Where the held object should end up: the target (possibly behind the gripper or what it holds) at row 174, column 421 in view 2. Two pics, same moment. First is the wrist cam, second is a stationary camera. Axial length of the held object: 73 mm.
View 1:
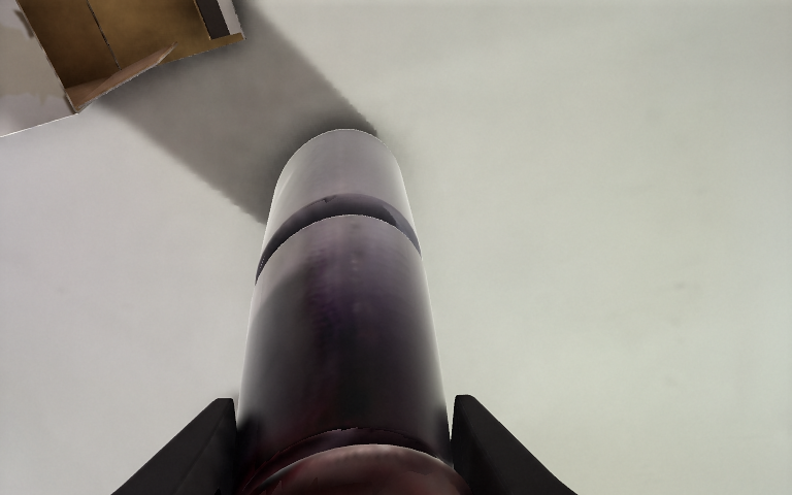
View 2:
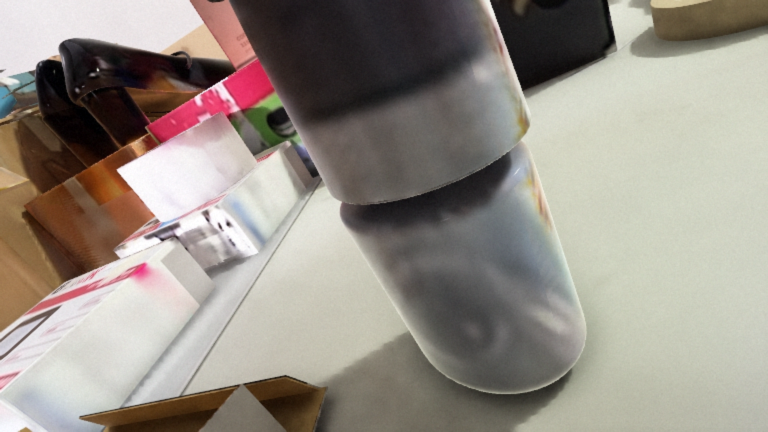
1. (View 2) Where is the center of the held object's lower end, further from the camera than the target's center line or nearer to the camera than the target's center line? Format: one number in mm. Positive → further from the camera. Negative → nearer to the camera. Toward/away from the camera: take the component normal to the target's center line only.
-1
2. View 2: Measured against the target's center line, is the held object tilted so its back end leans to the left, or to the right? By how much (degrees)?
1° right
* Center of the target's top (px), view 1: x=338, y=289
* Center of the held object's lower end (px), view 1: x=338, y=308
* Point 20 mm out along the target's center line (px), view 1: x=338, y=339
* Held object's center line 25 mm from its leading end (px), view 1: x=340, y=380
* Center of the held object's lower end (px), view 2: x=418, y=151
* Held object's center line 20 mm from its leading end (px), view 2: x=377, y=62
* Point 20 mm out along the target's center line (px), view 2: x=380, y=91
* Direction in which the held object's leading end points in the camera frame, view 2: [0.43, 0.80, 0.41]
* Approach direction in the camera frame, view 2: [0.45, 0.80, 0.40]
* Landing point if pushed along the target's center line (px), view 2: x=428, y=172
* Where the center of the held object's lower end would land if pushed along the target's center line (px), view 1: x=338, y=295
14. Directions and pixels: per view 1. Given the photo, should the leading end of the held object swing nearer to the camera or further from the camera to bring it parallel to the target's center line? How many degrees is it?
1° further
